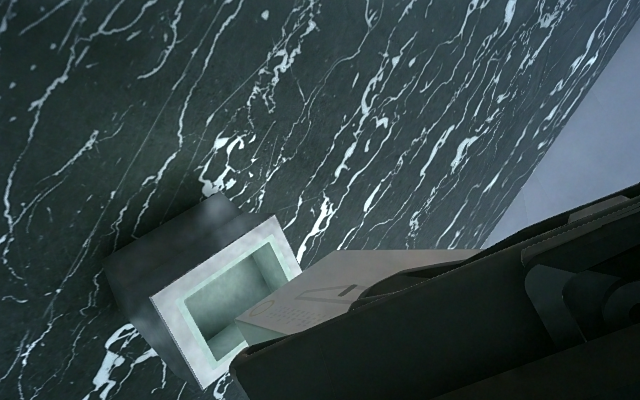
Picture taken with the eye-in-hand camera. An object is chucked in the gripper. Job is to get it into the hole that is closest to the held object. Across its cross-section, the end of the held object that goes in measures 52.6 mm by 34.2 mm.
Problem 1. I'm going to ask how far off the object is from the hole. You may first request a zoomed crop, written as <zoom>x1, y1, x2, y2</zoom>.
<zoom>20, 30, 390, 400</zoom>
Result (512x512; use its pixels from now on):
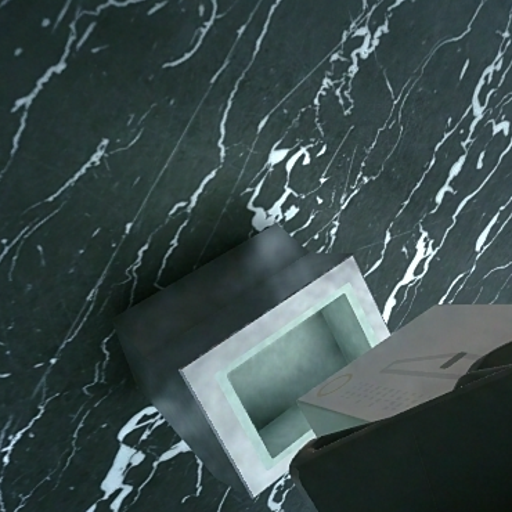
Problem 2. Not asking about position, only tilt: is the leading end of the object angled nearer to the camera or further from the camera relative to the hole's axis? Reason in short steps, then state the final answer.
If it were straight, the object would be seen about 36° from end-on
It's seen about 26° from end-on
Its tail end leans 36 - 26 = 10° nearer to the camera, so its leading end points further from the camera
Answer: further
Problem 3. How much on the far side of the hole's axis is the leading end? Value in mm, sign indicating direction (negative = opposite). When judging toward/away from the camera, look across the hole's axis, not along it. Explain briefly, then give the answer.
Leading end at [395, 398], hole at [309, 373]
Gap along the axis ≈ 71.5 mm
Pushed straight in, it lands at [285, 368]
Its miss has a component of 24.9 px nearer to the camera
Scale that way ≈ 2.39 px/mm
Offset = 24.9 / 2.39 = 10.4 mm
Answer: -10.4
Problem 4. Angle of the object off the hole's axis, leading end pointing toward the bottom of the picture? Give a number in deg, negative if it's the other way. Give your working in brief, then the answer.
Leading end at [395, 398]
10 mm back along its center line: [409, 402]
If it were straight, that would be at [414, 404]
The difference has a component of 0.5 px toward the top of the picture
At about 3.54 px/mm, that's 0.5 / 3.54 = 0.1 mm
Its tail end leans asin(0.1 / 10) = 1° that way, so its leading end points toward the bottom of the picture
Answer: 1
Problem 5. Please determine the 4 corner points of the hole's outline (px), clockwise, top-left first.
[225, 374], [344, 292], [384, 372], [272, 459]
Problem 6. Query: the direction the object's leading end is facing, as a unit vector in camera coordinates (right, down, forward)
[-0.44, 0.07, 0.90]
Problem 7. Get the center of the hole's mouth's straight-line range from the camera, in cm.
32.8 cm
